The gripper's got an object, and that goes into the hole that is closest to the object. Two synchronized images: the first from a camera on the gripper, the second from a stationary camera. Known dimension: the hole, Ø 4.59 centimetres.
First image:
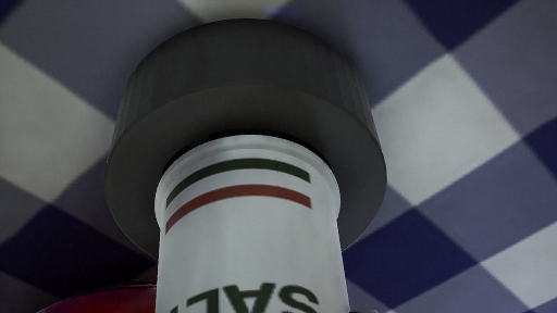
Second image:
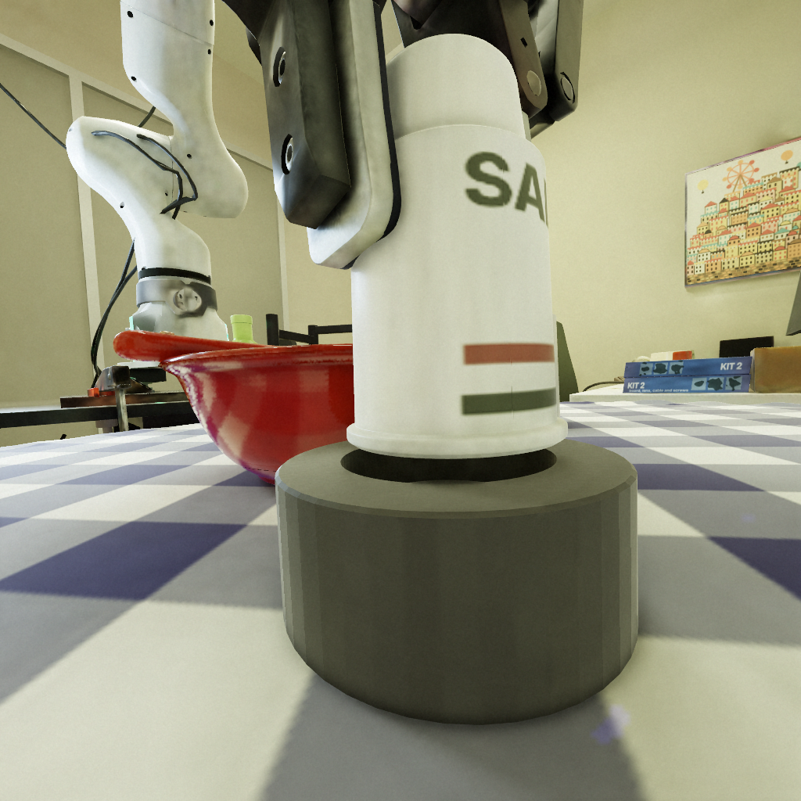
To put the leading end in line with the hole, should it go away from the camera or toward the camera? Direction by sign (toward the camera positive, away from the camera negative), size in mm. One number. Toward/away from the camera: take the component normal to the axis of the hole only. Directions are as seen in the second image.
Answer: -2.0
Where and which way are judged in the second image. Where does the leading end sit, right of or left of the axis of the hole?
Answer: Right
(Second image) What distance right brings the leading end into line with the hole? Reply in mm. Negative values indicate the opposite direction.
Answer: -1.9
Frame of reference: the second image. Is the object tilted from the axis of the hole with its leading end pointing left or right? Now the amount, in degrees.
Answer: 0°
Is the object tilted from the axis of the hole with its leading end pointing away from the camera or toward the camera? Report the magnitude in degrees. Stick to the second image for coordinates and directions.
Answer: Away, 1°
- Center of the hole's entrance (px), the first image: (247, 197)
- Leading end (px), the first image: (248, 201)
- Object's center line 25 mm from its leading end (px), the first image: (251, 284)
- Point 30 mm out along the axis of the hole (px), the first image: (250, 295)
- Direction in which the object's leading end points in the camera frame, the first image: [-0.07, -0.66, 0.75]
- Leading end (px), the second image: (452, 436)
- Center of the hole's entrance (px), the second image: (444, 454)
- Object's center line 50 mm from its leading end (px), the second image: (444, 197)
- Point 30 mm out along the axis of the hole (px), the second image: (440, 318)
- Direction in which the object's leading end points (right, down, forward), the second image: [0.04, 1.00, 0.07]
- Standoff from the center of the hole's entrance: 4.2 mm
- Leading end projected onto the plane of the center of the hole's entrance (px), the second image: (453, 455)
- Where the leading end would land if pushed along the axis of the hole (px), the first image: (247, 189)
